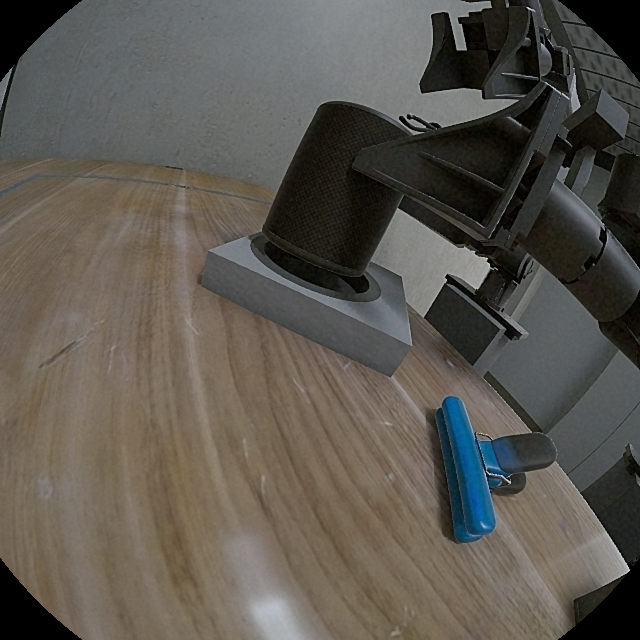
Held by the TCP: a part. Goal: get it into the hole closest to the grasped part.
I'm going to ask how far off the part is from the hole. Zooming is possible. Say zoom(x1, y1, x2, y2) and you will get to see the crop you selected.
zoom(120, 0, 500, 380)
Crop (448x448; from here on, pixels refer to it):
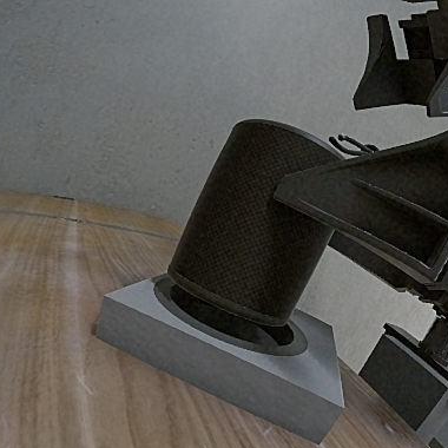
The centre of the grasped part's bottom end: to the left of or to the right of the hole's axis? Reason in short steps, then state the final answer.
Leading end at [226, 297], hole at [233, 310]
Gap along the axis ≈ 4.8 mm
Pushed straight in, it lands at [224, 304]
Its miss has a component of 11.1 px left
Scale that way ≈ 1.62 px/mm
Offset = 11.1 / 1.62 = 6.9 mm
=> left
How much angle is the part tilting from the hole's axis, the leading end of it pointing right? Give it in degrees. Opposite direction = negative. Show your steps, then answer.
Leading end at [226, 297]
50 mm back along its center line: [261, 224]
If it were straight, that would be at [258, 222]
The difference has a component of 3.7 px right
At about 1.72 px/mm, that's 3.7 / 1.72 = 2.2 mm
Its back end leans asin(2.2 / 50) = 3° that way, so its leading end points left
=> -3
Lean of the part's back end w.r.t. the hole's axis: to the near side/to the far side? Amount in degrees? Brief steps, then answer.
If it were straight, the part would be seen about 74° from end-on
It's seen about 80° from end-on
Its back end leans 80 - 74 = 6° to the far side, so its leading end points to the near side
=> 6° to the far side
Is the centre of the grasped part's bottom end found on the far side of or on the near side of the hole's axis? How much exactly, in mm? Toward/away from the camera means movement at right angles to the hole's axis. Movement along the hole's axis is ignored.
Can't tell exactly from this view: probably between 6.0 mm to the near side and 4.0 mm to the far side. I'd look again from closer, or from another side.
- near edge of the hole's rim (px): [225, 334]
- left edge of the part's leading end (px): [169, 273]
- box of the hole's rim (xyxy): [169, 282, 294, 346]
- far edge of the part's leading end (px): [230, 289]
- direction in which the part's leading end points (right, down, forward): [-0.41, 0.83, 0.38]
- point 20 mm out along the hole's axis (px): [246, 280]
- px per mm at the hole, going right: 1.6
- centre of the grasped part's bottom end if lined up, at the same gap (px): [236, 303]
